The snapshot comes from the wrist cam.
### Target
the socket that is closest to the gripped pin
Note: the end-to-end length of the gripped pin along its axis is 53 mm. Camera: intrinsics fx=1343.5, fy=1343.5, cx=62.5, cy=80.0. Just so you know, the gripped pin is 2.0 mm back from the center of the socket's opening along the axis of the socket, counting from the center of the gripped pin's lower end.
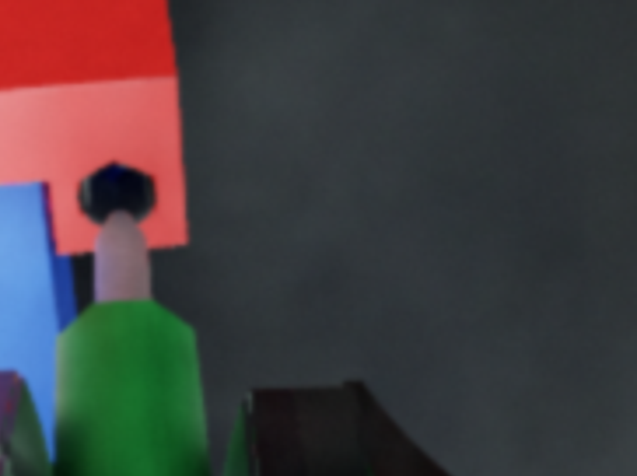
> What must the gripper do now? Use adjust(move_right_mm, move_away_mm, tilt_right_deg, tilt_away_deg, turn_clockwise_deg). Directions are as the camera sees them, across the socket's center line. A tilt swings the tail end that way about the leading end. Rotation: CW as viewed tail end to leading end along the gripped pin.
adjust(-0.2, -1.7, 0, 3, 0)
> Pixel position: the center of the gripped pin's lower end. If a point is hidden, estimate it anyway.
(119, 219)
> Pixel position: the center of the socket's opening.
(116, 198)
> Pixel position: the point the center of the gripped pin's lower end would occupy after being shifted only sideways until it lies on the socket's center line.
(117, 208)
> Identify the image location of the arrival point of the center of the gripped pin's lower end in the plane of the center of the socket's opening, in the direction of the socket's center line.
(119, 209)
